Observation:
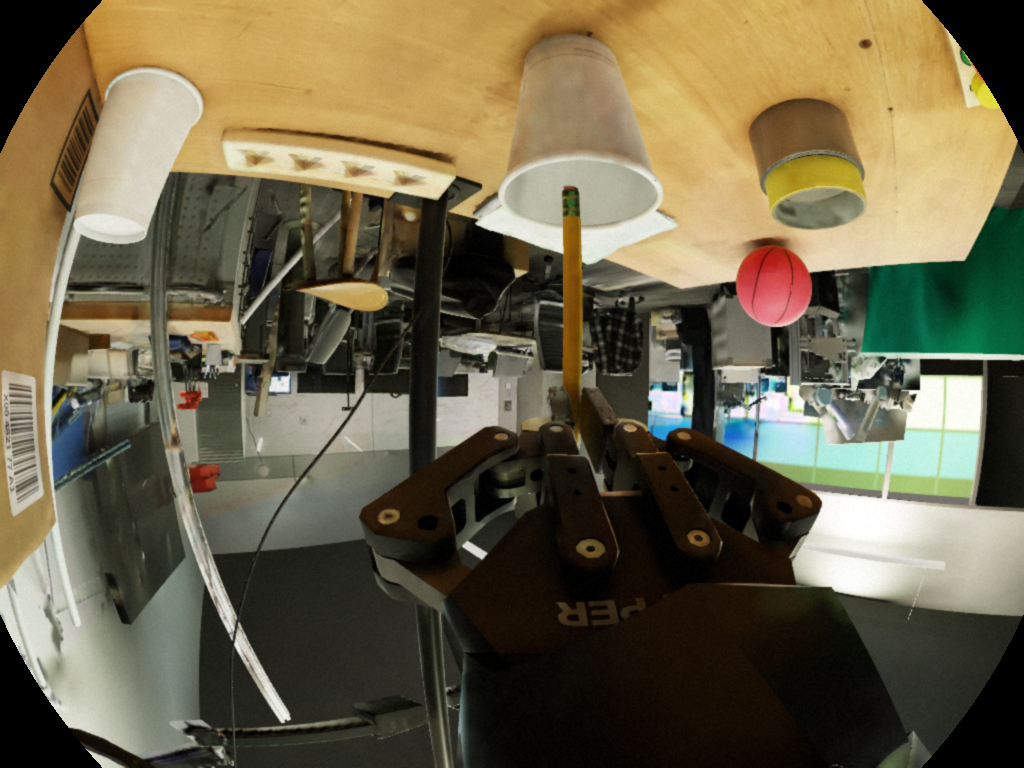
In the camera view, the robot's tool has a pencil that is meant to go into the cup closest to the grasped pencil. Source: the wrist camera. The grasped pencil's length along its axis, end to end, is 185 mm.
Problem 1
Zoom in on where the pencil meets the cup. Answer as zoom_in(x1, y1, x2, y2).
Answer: zoom_in(430, 70, 730, 370)
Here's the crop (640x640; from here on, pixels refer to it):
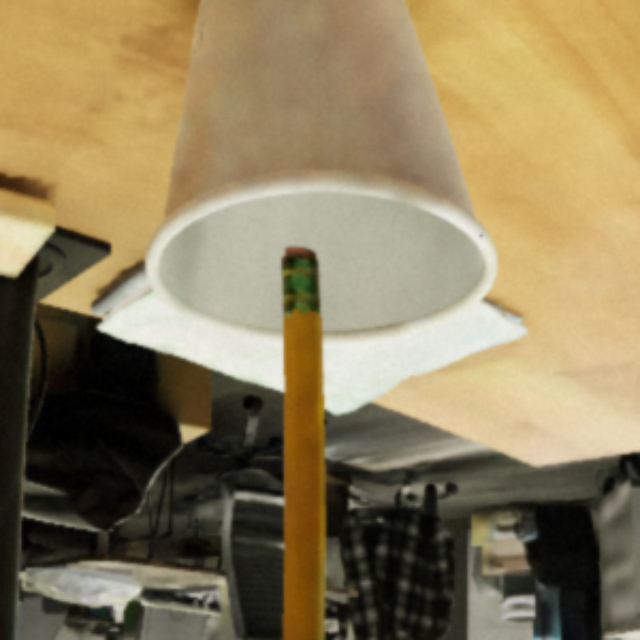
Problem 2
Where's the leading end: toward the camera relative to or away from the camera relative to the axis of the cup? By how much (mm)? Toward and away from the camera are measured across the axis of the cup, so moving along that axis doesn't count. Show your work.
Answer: Leading end at [299, 247], cup at [321, 279]
Gap along the axis ≈ 0.1 mm
Pushed straight in, it lands at [299, 247]
Its miss has a component of 31.9 px toward the camera
Scale that way ≈ 1.86 px/mm
Offset = 31.9 / 1.86 = 17.2 mm
Final answer: toward, 17.2 mm
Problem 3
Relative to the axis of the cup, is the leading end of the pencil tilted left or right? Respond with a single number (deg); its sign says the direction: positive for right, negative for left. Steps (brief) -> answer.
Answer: Leading end at [299, 247]
50 mm back along its center line: [303, 448]
If it were straight, that would be at [304, 448]
The difference has a component of 0.4 px left
At about 4.6 px/mm, that's 0.4 / 4.6 = 0.1 mm
Its tail end leans asin(0.1 / 50) = 0° that way
Final answer: 0
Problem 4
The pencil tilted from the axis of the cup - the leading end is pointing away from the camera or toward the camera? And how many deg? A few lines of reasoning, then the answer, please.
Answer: Leading end at [299, 247]
50 mm back along its center line: [303, 448]
If it were straight, that would be at [304, 448]
The difference has a component of 0.8 px toward the camera
At about 1.19 px/mm, that's 0.8 / 1.19 = 0.7 mm
Its tail end leans asin(0.7 / 50) = 1° that way, so its leading end points away from the camera
Final answer: away, 1°
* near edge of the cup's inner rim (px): [320, 192]
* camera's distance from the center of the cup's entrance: 21.6 cm
